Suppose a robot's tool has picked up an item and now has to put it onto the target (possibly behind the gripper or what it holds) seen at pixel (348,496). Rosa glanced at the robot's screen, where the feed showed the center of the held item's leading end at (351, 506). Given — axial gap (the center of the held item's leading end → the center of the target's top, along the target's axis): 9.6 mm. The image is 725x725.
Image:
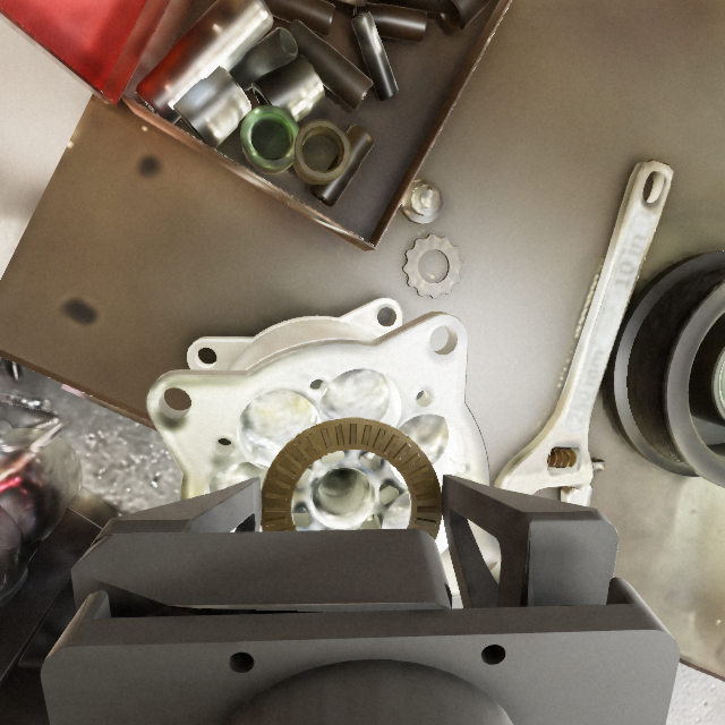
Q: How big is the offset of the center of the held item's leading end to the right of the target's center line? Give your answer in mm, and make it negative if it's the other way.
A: -0.2
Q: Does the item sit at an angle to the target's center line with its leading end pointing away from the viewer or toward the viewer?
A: Away
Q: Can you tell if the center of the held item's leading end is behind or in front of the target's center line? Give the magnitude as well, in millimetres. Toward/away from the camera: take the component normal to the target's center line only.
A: In front, 0.5 mm
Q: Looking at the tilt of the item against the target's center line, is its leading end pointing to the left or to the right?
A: Right
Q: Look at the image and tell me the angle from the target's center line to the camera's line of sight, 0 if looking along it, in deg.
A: 26°
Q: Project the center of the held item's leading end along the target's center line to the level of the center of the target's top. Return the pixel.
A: (347, 495)
